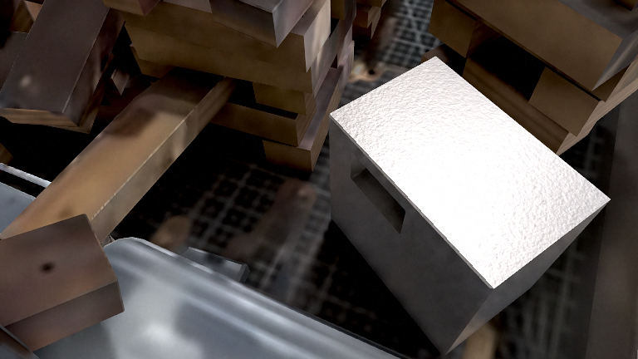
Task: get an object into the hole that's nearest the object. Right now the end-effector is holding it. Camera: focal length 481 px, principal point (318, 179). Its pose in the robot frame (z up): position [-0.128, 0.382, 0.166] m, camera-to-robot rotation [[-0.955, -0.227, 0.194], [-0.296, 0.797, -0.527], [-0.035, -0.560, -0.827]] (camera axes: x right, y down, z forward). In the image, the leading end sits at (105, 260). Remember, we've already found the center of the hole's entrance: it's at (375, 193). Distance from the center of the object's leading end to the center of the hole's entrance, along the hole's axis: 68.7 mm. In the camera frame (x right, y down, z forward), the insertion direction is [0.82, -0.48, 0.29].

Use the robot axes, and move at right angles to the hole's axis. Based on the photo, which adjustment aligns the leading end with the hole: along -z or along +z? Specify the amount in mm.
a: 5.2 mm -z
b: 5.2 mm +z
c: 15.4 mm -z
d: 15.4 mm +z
c
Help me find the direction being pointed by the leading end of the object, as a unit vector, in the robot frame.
[-0.60, -0.75, -0.28]
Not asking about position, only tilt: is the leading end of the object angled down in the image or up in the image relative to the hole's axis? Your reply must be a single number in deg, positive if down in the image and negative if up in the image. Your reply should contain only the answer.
8
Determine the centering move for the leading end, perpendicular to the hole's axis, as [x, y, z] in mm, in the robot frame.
[-11.4, 9.0, -15.4]
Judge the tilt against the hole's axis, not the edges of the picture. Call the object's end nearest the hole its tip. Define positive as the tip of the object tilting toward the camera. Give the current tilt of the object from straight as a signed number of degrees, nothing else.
-14
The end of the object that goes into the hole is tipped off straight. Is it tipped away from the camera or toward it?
away
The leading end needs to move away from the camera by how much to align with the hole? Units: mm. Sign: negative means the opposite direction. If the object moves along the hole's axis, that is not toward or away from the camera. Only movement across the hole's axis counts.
6.3
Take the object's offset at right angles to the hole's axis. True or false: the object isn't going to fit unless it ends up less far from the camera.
False
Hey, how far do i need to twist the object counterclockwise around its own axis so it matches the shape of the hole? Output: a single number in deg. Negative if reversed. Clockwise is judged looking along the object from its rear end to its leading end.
-7
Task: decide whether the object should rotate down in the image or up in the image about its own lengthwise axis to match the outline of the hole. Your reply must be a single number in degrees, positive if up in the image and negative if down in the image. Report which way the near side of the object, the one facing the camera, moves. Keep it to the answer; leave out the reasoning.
-7
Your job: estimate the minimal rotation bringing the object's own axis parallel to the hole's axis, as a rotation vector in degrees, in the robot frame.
[-13, 10, 0]
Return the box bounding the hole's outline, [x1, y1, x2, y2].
[350, 151, 405, 234]
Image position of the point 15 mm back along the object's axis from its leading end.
(32, 288)
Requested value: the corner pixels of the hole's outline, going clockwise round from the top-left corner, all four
(351, 151), (405, 211), (400, 234), (350, 178)
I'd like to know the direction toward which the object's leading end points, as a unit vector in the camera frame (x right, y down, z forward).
[0.80, -0.30, 0.51]
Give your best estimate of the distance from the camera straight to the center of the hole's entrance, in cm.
13.8 cm
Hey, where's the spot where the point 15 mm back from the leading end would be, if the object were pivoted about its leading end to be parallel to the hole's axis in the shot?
(40, 297)
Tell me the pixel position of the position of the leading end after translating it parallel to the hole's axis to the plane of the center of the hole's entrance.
(346, 126)
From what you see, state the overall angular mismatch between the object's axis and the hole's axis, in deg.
16°
